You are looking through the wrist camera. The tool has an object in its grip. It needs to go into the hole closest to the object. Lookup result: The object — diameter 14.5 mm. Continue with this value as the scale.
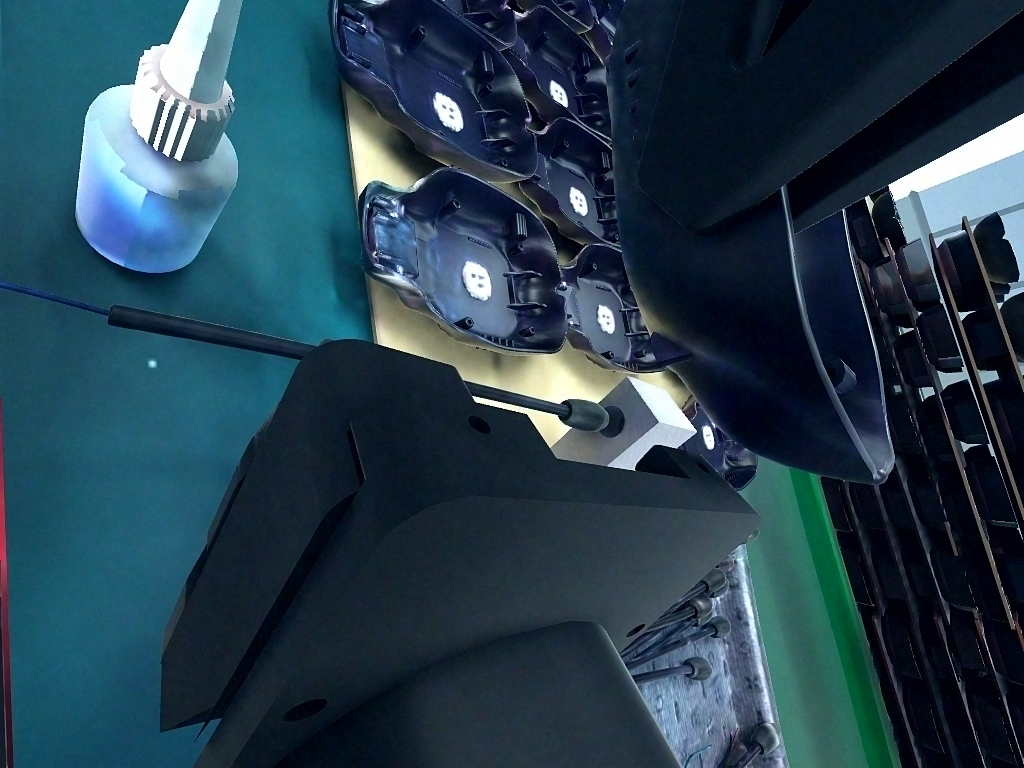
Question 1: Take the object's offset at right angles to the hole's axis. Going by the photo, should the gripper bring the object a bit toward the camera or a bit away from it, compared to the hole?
A bit toward the camera, 4 mm.
